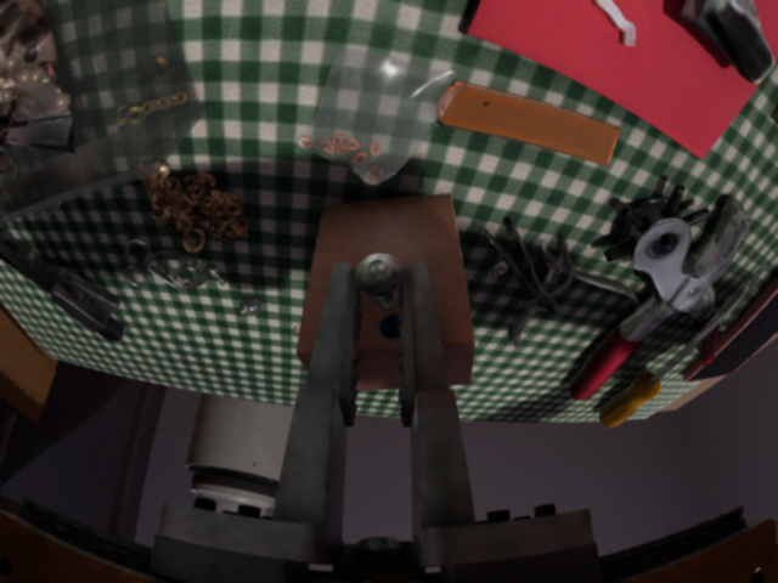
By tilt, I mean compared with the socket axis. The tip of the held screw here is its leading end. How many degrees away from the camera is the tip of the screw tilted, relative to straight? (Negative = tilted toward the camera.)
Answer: 9°
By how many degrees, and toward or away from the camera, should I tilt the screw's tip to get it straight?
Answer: 9 degrees, toward the camera.
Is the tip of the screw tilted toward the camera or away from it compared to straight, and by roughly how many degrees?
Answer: Away from the camera, 9°
